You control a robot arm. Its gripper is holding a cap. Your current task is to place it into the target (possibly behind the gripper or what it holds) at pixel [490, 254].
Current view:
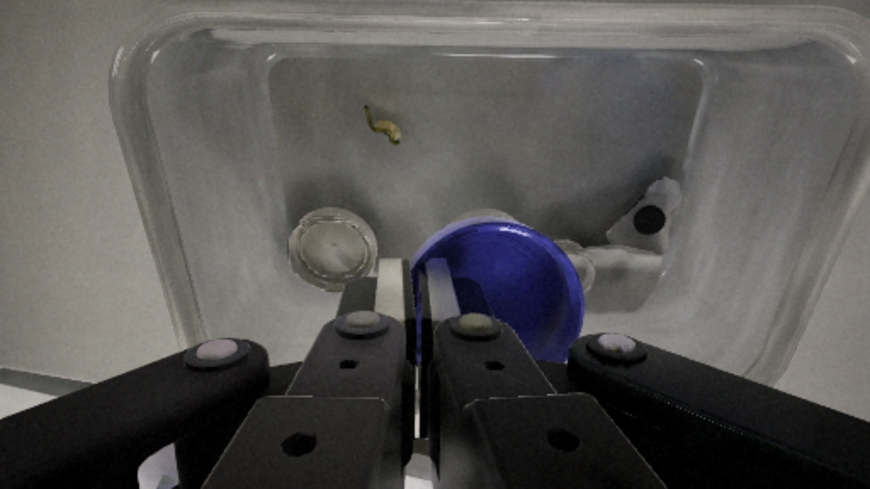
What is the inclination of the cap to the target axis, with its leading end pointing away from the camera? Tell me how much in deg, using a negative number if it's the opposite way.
16.3
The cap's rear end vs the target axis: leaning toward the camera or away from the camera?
toward
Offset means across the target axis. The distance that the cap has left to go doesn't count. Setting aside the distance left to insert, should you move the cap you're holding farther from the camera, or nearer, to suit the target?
Nearer
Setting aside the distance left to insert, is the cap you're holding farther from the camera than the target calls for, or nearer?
Farther
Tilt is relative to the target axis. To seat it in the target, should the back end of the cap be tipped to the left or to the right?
left
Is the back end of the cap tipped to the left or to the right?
right
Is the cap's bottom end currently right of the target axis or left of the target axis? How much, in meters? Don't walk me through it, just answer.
left, 0.003 m
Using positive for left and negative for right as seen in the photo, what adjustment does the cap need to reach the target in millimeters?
-3 mm
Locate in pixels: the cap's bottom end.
(484, 298)
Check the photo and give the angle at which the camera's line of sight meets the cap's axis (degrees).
19.8 deg
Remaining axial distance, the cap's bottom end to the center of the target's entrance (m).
0.010 m
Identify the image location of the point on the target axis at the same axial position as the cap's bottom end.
(493, 277)
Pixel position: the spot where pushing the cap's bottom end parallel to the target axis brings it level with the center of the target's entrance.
(481, 275)
